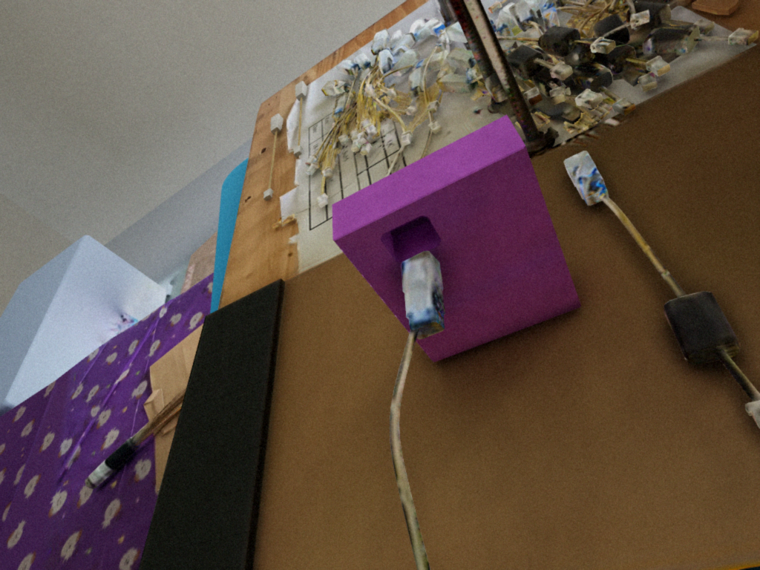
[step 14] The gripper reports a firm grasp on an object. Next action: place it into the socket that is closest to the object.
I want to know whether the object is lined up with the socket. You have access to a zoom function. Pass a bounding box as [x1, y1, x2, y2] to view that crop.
[340, 160, 540, 360]
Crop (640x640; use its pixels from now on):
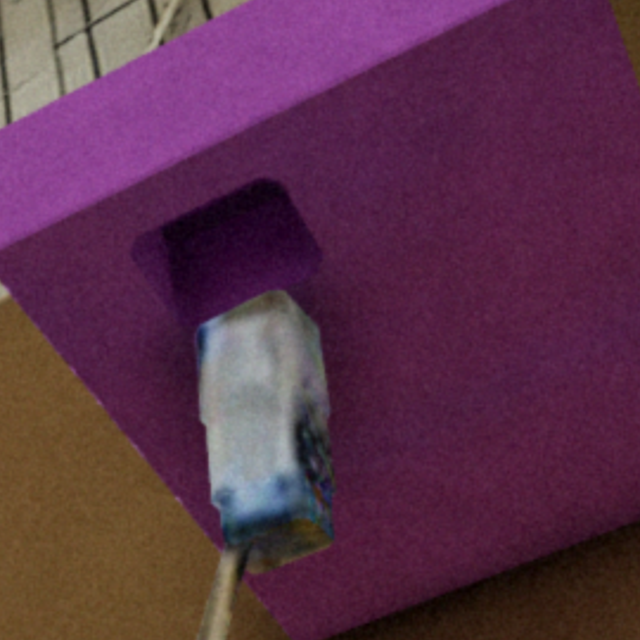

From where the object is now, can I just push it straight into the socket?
Not yet. Swing the object's rear end 3 degrees to the right and 3 degrees nearer to the camera, pivoting on its leading end. Roll it 8 degrees clockwise, as seen from its rear end. Shift the object 10 mm nearer to the camera. Then push it straight in.

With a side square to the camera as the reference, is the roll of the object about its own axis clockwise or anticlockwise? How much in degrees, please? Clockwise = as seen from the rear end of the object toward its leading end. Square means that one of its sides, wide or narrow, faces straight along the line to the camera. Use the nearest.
Anticlockwise, 27 degrees

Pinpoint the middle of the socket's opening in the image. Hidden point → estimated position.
(227, 255)

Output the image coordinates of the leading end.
(255, 325)

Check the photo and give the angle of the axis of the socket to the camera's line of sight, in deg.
40 degrees

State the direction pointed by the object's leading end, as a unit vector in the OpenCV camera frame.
[-0.04, -0.75, 0.66]

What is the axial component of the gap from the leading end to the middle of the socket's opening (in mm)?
1 mm

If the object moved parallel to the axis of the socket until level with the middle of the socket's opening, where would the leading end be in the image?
(253, 317)
